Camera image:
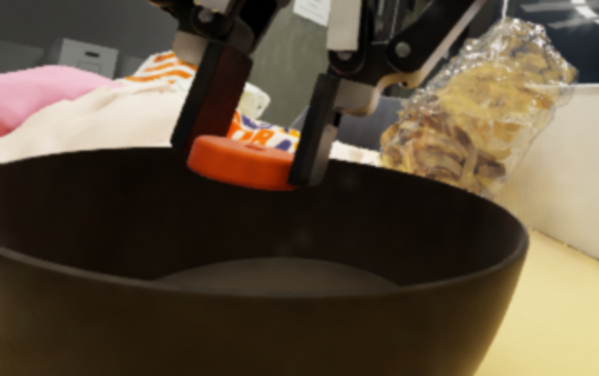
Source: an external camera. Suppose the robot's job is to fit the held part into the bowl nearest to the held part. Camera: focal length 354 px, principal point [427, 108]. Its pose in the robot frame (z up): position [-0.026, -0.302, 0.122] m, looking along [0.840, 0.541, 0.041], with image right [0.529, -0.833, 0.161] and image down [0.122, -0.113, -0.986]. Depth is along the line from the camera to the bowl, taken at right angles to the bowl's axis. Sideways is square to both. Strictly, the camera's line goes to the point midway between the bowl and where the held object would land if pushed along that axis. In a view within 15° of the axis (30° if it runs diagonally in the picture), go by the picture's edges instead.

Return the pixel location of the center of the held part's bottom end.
[246, 176]
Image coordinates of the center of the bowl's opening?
[304, 184]
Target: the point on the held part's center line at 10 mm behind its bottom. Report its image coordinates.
[255, 148]
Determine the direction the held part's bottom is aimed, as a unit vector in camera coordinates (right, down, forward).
[-0.26, 0.96, -0.11]
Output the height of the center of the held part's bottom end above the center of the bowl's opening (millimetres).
2.5 mm
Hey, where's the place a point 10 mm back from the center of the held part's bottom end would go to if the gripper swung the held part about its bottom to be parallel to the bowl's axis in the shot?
[252, 148]
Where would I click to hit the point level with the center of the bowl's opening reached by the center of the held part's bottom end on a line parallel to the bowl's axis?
[245, 183]
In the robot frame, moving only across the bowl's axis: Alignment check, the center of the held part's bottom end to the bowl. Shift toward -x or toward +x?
+x
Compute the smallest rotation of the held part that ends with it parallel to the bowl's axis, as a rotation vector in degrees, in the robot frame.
[-3, -6, 0]
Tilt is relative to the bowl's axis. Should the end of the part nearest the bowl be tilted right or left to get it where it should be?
right
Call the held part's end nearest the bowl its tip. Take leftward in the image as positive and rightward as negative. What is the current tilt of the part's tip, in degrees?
6.7°
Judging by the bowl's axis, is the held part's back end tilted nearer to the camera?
No
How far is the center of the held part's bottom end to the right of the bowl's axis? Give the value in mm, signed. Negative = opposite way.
-20.0
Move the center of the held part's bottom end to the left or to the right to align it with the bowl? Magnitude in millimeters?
Right, 20.0 mm
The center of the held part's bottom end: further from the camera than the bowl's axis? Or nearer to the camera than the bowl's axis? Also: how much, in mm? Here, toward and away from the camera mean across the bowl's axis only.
Hard to tell from this view: probably between 16.0 mm nearer and 3.0 mm nearer. I'd look again from closer, or from another side.
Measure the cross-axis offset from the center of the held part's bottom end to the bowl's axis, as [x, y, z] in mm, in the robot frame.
[20.7, -5.6, 0.0]
